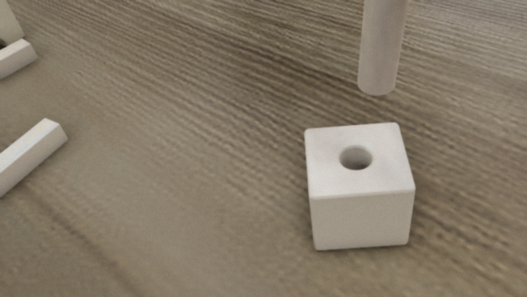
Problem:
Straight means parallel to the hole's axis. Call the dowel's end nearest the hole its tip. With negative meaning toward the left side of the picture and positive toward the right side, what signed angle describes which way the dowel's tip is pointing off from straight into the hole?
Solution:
-4°
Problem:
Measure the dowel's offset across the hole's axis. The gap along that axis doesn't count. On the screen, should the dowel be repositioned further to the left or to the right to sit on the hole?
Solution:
It should be repositioned further to the left.
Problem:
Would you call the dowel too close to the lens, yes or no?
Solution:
Yes
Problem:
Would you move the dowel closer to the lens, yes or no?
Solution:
No
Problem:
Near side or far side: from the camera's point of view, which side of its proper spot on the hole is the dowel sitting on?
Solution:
Near side
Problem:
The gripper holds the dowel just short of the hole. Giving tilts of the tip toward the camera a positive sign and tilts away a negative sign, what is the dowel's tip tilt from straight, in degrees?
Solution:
-2°
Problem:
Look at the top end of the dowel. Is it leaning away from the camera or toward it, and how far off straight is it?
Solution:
Toward the camera, 2 degrees
